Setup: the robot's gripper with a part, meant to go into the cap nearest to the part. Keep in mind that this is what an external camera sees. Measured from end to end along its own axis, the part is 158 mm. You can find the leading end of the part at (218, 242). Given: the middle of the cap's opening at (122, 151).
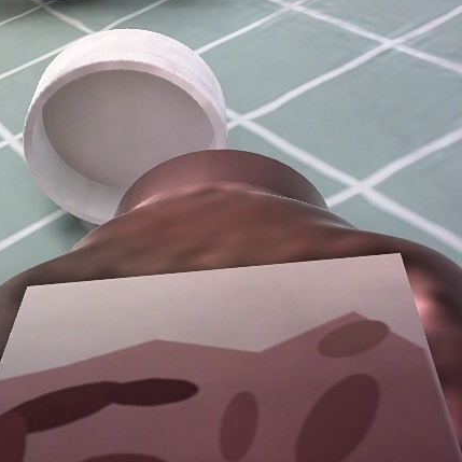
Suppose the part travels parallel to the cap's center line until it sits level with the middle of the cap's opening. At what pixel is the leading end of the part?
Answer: (218, 151)
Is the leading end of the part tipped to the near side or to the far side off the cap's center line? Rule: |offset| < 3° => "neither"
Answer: far side
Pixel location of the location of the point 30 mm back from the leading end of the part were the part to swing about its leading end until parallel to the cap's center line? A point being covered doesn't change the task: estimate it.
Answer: (218, 387)
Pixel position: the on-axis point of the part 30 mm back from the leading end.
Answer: (218, 371)
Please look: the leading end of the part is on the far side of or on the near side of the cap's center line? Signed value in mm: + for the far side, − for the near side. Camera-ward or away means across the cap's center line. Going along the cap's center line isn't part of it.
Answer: -2
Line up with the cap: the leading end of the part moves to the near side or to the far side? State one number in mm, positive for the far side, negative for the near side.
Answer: +2
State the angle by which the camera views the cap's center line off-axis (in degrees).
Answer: 35.5°
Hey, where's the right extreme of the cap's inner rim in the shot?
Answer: (217, 158)
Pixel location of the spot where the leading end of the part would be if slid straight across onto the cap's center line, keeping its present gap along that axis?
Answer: (107, 239)
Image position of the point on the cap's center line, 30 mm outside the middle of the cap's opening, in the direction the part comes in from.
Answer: (105, 254)
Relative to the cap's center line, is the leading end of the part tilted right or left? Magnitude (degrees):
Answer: right, 0.7°
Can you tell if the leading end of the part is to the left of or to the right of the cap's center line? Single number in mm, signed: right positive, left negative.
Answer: +19
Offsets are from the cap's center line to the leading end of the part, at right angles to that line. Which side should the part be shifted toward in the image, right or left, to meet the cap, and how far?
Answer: Left, 19 mm
